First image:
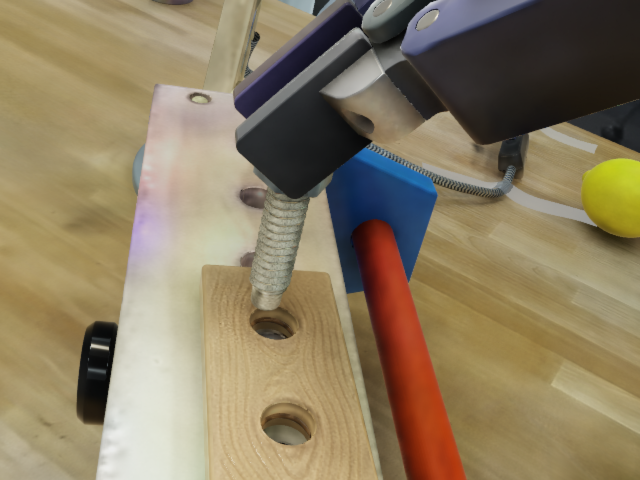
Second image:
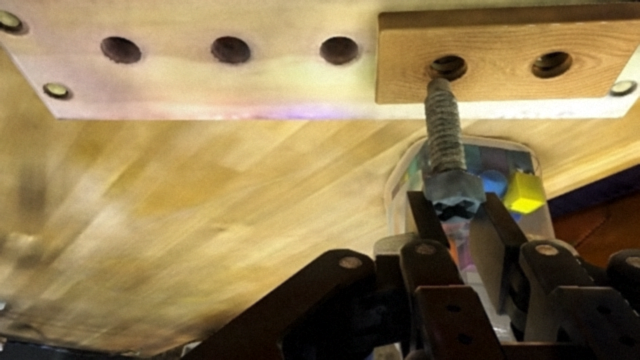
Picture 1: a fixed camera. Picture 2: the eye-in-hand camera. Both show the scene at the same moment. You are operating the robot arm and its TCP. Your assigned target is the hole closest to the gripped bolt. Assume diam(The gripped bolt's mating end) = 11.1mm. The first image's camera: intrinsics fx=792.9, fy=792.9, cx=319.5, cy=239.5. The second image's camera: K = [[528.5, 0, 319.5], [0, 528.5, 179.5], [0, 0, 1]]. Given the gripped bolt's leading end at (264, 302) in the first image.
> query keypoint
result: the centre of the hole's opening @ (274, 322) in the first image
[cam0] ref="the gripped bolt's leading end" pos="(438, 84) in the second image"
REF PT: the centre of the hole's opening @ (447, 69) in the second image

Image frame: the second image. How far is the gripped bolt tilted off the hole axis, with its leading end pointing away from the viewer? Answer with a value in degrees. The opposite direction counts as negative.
1

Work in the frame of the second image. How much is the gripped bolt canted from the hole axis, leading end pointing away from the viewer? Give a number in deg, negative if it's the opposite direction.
1

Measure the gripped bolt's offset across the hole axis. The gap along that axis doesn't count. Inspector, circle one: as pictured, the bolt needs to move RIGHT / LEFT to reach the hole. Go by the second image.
Right

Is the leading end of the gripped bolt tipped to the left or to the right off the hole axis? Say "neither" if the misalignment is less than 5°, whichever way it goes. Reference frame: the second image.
neither

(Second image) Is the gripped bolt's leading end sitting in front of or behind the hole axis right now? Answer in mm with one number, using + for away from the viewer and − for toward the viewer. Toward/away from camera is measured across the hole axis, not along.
2.2

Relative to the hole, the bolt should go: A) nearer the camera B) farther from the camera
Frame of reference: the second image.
A
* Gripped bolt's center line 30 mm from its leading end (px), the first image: (283, 214)
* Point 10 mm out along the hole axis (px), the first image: (279, 295)
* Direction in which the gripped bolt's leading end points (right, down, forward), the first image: [-0.20, 0.81, 0.55]
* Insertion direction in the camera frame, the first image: [-0.19, 0.80, 0.57]
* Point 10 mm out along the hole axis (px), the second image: (450, 91)
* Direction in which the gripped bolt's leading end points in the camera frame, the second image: [0.02, -0.86, 0.51]
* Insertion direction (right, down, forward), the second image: [0.01, -0.87, 0.50]
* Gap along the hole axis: 4.4 mm
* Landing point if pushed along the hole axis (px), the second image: (437, 75)
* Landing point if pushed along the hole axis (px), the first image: (262, 313)
